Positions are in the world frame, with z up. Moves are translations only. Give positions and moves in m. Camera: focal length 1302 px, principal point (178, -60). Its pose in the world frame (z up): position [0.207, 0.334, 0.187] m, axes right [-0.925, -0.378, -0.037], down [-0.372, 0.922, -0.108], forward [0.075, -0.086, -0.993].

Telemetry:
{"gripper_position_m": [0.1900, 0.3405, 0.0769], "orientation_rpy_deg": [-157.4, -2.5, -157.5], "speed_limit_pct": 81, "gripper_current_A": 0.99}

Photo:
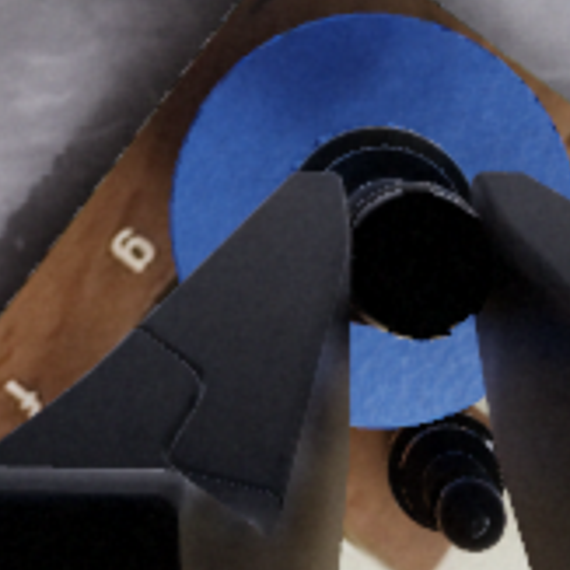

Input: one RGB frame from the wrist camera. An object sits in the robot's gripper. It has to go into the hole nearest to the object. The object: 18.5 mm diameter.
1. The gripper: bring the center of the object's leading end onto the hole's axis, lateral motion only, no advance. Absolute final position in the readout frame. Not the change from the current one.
[0.1871, 0.3414, 0.0769]
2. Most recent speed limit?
81%
